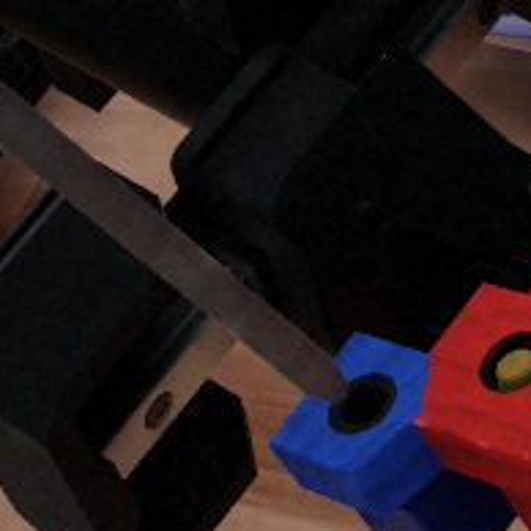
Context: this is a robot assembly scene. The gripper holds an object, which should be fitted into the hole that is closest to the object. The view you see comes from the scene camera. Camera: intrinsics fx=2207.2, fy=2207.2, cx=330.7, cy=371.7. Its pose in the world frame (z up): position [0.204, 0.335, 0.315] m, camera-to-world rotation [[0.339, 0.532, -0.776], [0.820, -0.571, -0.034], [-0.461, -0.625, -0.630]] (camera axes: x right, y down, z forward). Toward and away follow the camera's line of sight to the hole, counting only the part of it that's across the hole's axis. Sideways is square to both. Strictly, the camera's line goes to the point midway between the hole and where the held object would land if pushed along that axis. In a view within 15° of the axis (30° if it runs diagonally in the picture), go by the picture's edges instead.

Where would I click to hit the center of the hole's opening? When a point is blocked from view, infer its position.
[361, 403]
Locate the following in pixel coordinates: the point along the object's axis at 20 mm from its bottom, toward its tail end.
[204, 281]
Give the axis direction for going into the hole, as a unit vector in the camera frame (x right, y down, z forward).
[0.46, 0.62, 0.63]
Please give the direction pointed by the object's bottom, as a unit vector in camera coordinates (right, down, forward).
[0.66, 0.55, 0.51]
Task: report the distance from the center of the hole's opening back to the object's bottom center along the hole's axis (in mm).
5
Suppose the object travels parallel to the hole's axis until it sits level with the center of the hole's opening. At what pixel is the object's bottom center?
[364, 424]
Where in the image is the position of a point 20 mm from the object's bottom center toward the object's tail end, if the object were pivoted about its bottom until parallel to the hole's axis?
[245, 264]
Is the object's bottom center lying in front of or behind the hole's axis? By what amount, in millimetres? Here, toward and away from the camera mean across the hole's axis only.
3 mm in front
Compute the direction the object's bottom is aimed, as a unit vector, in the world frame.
[0.12, 0.21, -0.97]
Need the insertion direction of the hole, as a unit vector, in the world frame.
[0.00, 0.00, -1.00]
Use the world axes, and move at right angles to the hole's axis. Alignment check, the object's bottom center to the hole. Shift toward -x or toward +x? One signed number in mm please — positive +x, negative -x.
-3
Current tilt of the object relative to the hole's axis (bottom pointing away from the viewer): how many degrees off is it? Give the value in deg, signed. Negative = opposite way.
-8
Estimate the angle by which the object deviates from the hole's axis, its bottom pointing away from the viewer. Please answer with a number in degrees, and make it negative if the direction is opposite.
-8
